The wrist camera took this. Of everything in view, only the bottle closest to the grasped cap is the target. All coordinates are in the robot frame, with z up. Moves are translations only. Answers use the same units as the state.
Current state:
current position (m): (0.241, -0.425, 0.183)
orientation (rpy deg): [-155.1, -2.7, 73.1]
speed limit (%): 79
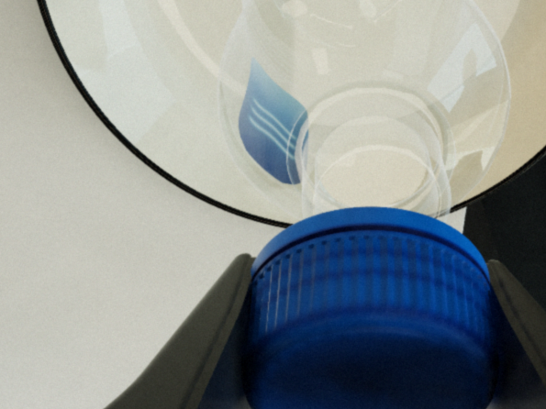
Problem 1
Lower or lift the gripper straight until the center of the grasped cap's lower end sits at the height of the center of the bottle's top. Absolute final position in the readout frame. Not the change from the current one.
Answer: (0.241, -0.425, 0.148)
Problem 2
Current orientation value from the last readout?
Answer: [-155.1, -2.7, 73.1]
